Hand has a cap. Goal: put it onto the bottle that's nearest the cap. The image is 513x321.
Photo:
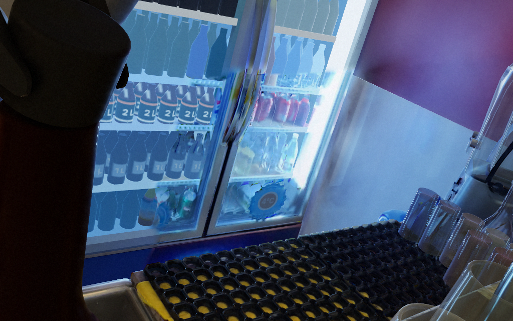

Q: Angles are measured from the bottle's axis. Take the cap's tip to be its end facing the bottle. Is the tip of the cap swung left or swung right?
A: It's swung left.
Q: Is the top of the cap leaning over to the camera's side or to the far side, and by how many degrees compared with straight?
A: To the camera's side, 15 degrees.
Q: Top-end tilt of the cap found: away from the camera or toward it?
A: The top end is tilted 15° toward the camera.
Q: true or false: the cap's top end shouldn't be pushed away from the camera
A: false
